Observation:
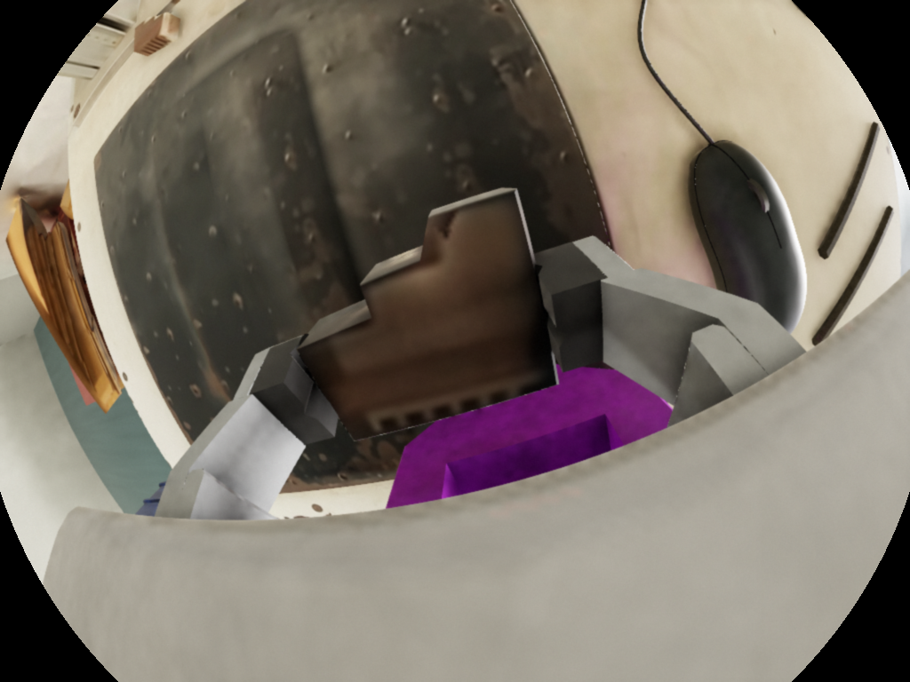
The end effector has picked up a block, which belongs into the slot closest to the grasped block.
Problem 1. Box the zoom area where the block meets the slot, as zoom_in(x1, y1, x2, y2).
zoom_in(340, 170, 810, 640)
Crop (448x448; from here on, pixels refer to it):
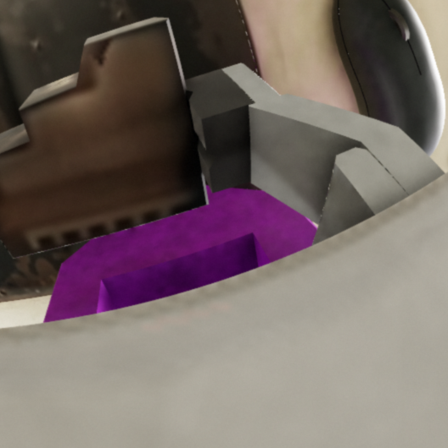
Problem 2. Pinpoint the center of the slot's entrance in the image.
[179, 275]
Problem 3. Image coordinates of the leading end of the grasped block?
[105, 216]
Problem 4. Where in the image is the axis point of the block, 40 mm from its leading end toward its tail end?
[39, 60]
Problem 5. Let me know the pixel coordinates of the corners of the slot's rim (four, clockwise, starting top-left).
[101, 279], [252, 232], [272, 265], [96, 317]
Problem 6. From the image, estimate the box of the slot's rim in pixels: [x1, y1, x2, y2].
[96, 232, 272, 317]
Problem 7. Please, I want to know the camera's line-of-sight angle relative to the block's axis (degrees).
56°
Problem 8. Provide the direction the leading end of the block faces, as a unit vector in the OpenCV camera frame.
[0.32, 0.84, 0.43]
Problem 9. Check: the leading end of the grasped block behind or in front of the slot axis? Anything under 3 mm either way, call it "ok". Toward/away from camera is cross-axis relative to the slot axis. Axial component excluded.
ok
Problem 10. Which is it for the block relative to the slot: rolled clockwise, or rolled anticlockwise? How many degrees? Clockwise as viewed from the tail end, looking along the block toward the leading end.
anticlockwise, 2°
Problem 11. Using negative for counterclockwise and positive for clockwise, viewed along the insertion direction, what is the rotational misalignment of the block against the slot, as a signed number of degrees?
-2°
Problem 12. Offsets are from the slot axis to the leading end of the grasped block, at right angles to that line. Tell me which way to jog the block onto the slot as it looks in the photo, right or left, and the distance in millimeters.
Right, 12.3 millimeters
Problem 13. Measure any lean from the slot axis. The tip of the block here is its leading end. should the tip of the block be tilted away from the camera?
no
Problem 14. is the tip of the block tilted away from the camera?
yes
